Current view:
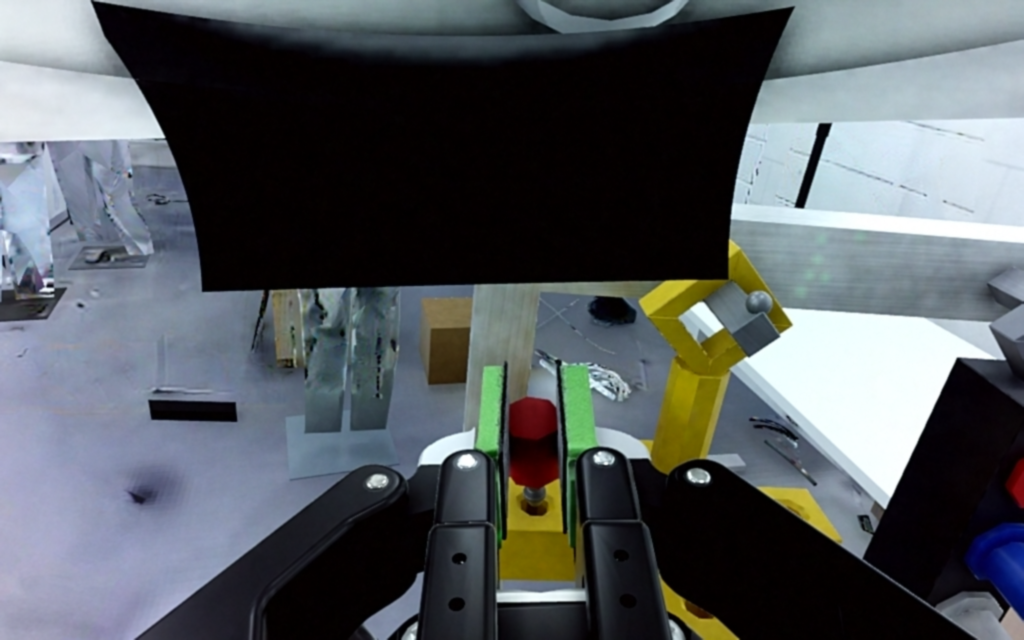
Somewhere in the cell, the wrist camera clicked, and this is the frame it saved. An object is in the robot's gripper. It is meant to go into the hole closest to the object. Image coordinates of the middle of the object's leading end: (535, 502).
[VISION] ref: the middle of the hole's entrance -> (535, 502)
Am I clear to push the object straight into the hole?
Not yet. Swing the object's top 6° to the right and 13° further from the camera, pivoting on its lower end. Move the object 0.0021 m further from the camera. Then push it straight in.
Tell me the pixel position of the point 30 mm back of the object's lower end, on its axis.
(532, 436)
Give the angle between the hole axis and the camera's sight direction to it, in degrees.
49°
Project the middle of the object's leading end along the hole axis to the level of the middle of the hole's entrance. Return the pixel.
(534, 506)
